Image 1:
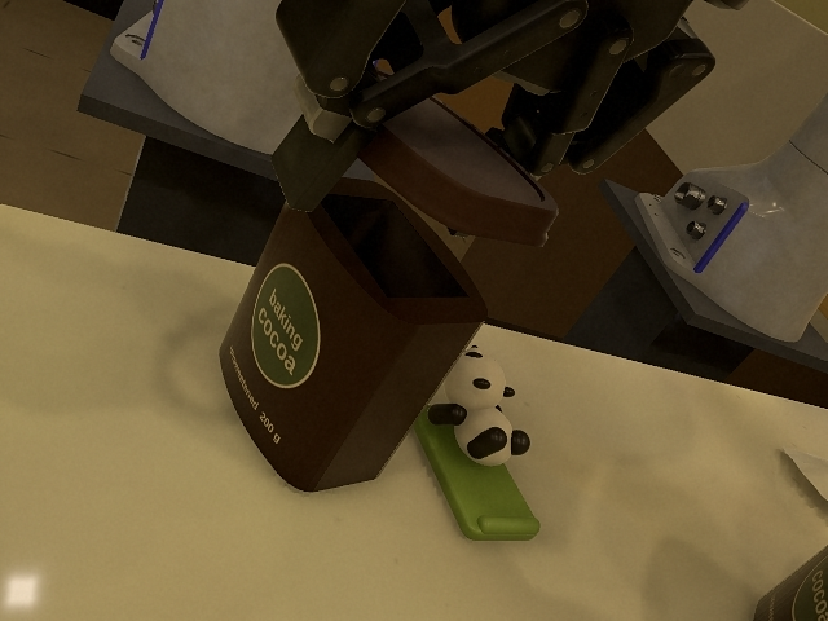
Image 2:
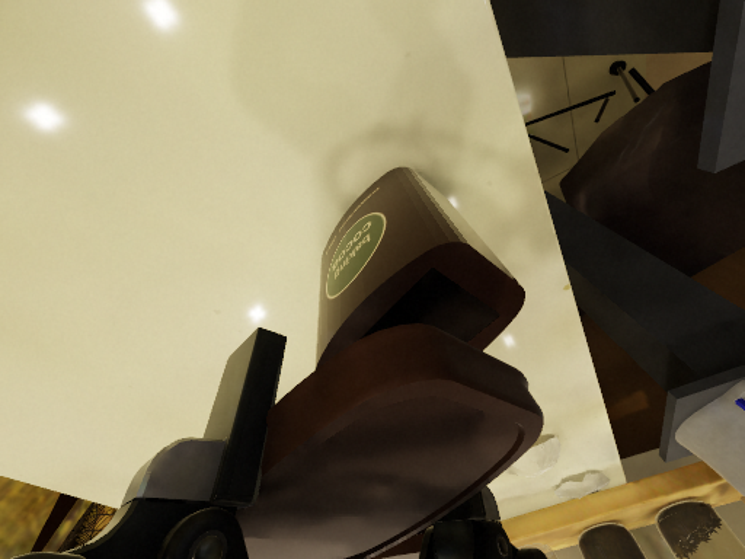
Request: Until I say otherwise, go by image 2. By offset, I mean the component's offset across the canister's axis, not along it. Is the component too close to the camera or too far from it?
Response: Too close
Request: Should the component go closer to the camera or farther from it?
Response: Farther
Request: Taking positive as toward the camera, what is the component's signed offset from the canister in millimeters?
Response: +8 mm
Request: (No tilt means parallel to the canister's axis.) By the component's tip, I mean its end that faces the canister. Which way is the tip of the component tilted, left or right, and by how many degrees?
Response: Left, 6 degrees
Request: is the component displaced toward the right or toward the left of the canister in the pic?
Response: toward the left
